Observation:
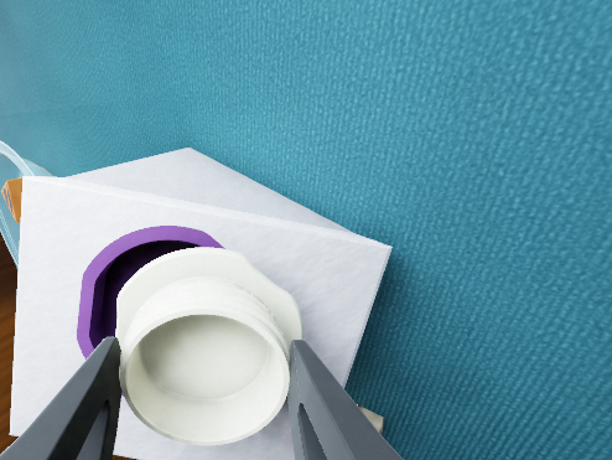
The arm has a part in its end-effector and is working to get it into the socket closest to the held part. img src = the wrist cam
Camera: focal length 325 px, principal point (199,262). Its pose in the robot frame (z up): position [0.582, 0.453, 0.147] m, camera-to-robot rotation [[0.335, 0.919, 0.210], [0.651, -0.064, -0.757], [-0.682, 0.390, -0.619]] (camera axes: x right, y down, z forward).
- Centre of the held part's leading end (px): (205,336)
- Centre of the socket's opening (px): (171,324)
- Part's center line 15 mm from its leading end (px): (204,365)
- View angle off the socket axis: 26 degrees
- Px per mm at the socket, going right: 2.6
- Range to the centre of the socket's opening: 12.8 cm
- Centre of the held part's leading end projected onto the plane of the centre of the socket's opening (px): (206,317)
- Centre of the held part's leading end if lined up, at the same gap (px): (164,344)
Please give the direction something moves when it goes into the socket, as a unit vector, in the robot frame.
[0.00, -0.69, -0.72]
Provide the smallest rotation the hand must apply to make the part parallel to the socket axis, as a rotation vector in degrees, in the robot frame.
[-2, -5, 5]
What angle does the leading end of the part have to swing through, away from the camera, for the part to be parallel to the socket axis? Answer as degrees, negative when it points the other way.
7
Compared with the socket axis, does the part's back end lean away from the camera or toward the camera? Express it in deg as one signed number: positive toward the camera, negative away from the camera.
-7
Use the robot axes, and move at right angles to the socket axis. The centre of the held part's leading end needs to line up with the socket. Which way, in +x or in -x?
-x
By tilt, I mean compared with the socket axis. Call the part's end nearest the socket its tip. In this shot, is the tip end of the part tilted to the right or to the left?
It's tilted to the left.
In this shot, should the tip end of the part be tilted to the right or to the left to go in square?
It should be tilted to the right.
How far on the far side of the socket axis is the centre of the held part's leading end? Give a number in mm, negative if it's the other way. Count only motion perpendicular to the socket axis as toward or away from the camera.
-5.5
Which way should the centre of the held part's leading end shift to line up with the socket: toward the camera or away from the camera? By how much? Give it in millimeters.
5.5 mm away
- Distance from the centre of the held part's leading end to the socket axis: 13.9 mm
